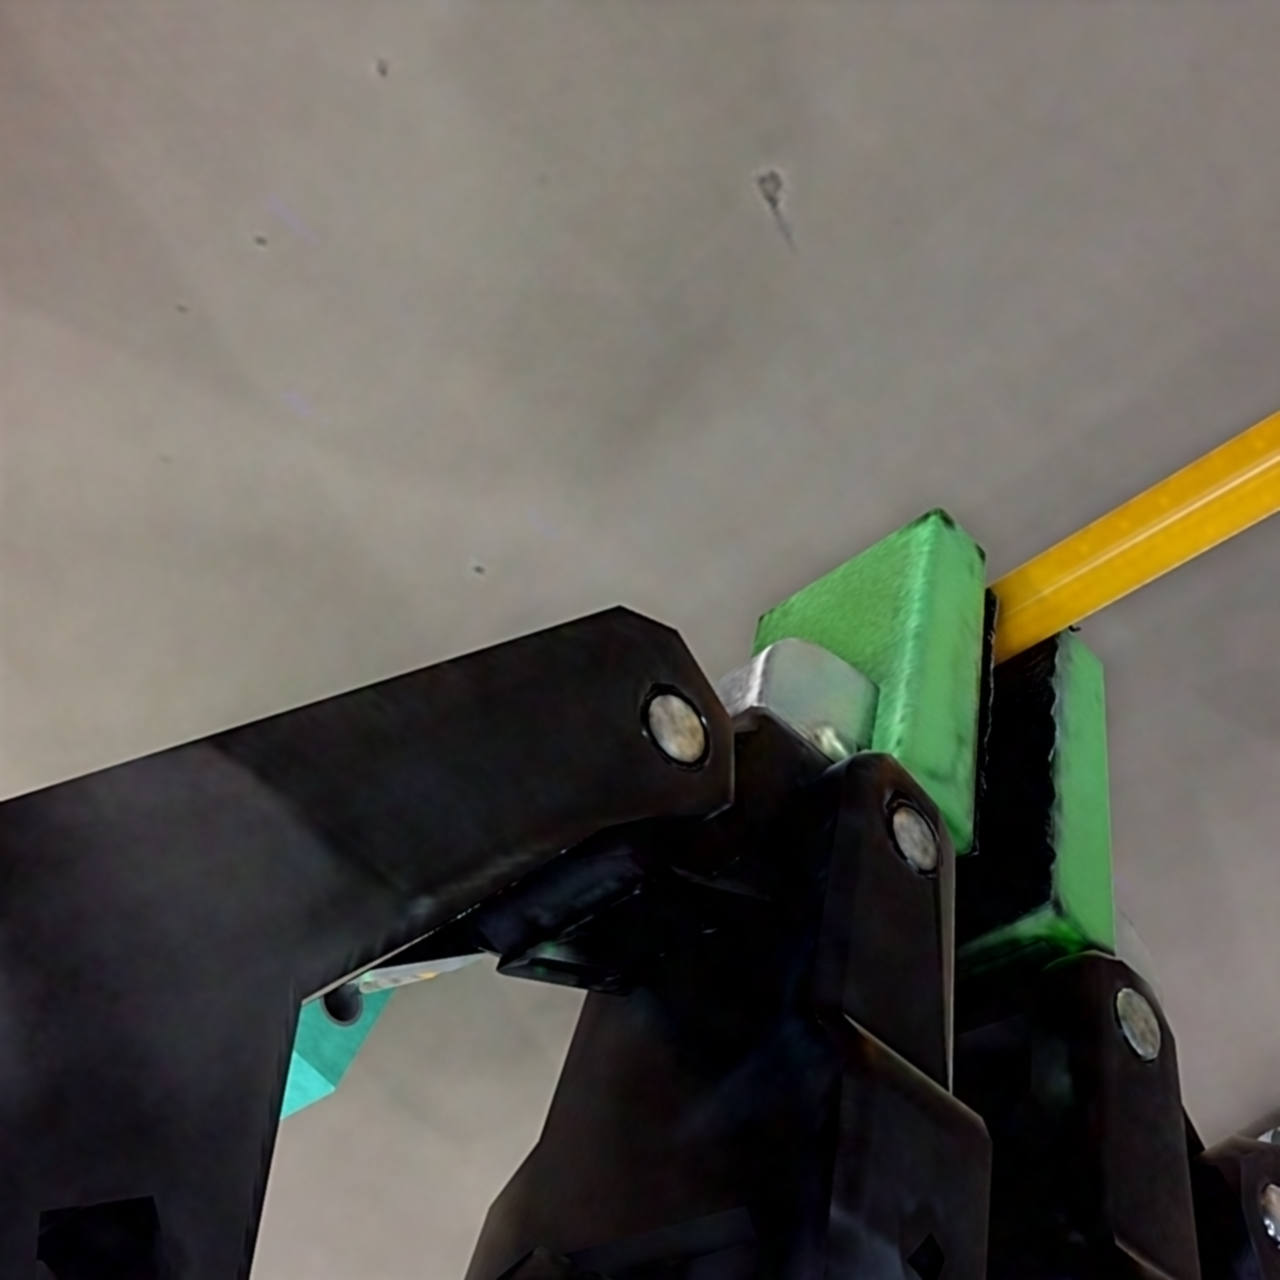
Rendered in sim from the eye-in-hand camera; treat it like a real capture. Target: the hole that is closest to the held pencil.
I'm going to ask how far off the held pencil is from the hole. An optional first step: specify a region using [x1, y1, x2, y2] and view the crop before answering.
[270, 960, 370, 1060]
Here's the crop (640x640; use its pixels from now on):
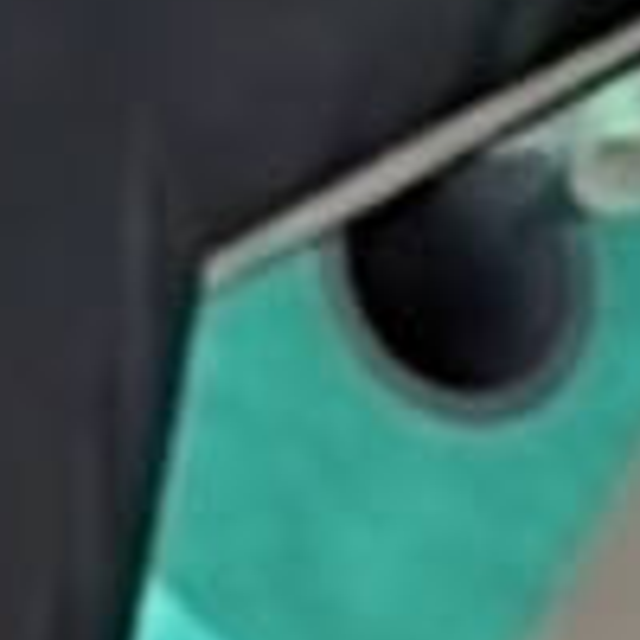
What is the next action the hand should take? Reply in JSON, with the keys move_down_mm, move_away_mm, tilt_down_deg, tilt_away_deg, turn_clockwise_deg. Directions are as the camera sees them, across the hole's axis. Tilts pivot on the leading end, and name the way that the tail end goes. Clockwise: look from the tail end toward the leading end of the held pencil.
{"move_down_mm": 0.1, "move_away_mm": 0.3, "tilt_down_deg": 0, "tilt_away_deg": 5, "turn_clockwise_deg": 0}
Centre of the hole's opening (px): (458, 263)
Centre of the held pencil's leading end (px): (519, 224)
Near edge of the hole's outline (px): (362, 319)
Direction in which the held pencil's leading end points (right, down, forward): [-0.64, 0.45, 0.62]
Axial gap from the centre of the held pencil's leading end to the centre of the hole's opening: 2.9 mm
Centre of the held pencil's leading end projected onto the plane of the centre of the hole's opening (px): (447, 266)
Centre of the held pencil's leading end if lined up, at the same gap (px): (529, 221)
